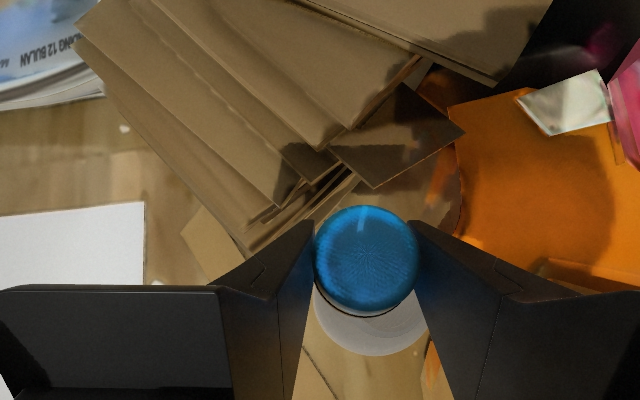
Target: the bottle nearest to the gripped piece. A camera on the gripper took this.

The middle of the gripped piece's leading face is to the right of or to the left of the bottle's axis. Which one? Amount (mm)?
11 mm left

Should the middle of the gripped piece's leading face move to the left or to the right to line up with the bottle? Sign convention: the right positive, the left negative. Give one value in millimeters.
11

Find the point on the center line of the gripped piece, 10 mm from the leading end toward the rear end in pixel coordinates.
(364, 258)

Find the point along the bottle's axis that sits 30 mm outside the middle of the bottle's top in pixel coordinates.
(408, 300)

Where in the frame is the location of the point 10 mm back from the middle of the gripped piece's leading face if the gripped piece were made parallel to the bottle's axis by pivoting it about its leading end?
(364, 266)

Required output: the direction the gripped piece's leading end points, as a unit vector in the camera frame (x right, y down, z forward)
[0.00, 0.42, 0.91]

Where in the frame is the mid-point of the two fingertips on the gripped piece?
(354, 234)

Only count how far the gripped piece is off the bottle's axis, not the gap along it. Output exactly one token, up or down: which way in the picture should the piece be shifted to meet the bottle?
down

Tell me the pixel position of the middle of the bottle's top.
(388, 294)

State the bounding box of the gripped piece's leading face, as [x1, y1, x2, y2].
[311, 221, 410, 318]

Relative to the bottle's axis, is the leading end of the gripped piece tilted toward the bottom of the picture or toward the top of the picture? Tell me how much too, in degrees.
12° down

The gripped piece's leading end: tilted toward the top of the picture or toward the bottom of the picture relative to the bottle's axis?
Down

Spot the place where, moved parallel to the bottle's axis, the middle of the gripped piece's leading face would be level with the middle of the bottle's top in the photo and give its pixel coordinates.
(356, 267)

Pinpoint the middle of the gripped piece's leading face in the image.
(360, 266)
